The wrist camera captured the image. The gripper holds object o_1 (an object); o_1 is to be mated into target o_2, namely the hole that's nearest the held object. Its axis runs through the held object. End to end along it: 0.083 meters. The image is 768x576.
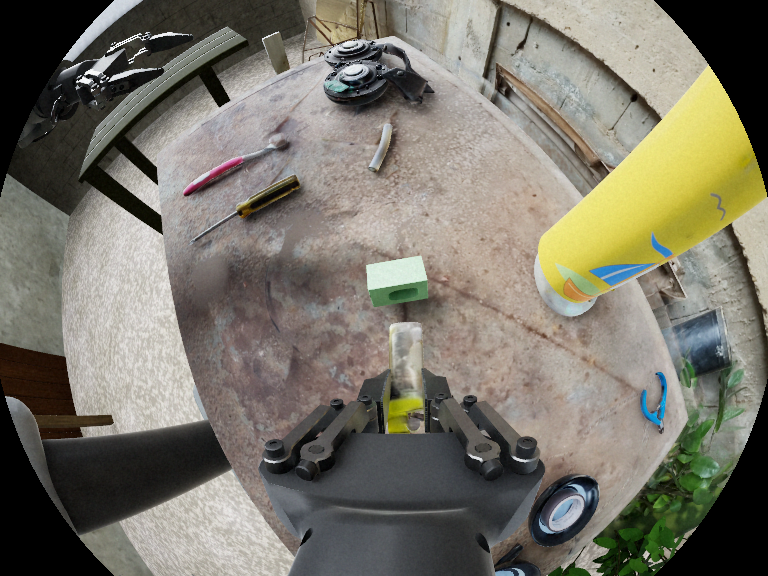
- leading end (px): (405, 325)
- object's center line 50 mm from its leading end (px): (407, 386)
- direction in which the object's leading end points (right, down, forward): [0.02, -0.71, 0.70]
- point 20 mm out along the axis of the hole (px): (406, 314)
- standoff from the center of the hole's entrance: 30.5 mm
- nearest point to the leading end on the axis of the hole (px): (408, 325)
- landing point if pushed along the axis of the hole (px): (400, 295)
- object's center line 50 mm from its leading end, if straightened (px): (414, 387)
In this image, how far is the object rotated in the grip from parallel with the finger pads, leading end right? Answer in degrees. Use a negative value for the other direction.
0
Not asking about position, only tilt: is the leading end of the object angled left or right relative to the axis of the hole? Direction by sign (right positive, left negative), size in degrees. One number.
+6
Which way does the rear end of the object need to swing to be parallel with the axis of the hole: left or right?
right
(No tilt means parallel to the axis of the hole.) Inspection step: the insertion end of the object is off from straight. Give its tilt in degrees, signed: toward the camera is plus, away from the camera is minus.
-5°
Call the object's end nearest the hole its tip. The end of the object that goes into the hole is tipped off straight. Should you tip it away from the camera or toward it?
toward
